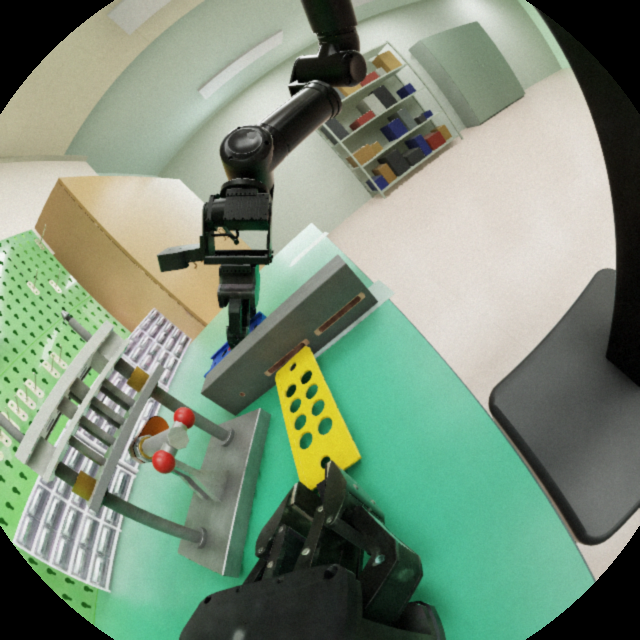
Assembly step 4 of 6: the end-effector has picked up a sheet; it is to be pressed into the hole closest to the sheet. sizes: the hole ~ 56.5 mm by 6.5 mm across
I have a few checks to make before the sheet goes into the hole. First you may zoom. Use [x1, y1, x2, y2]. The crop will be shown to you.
[240, 300, 450, 510]
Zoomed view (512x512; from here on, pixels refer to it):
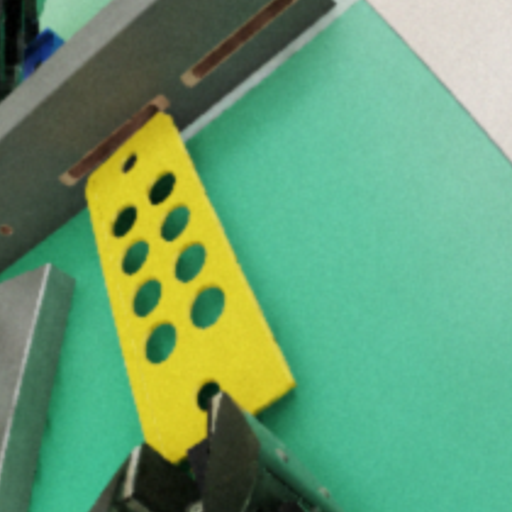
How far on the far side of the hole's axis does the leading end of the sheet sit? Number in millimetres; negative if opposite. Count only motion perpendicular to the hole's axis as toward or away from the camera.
-5
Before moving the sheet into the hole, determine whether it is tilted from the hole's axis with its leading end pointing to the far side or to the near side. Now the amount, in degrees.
far side, 1.2°
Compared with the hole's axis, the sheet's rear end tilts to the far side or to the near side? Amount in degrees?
near side, 1.2°
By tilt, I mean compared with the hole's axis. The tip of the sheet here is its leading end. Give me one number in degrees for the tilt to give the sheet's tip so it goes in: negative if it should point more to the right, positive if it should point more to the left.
-7.4°
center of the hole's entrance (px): x=112, y=142
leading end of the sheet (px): x=124, y=146
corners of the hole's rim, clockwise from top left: x=66, y=173, x=152, y=102, x=161, y=110, x=76, y=180
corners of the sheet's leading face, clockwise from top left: x=86, y=177, x=158, y=110, x=163, y=113, x=91, y=180
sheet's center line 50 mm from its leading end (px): x=147, y=218
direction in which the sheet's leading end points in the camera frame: [-0.27, -0.43, 0.86]
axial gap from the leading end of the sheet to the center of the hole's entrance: 10 mm
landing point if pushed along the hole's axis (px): x=123, y=133
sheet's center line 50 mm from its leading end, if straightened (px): x=131, y=221
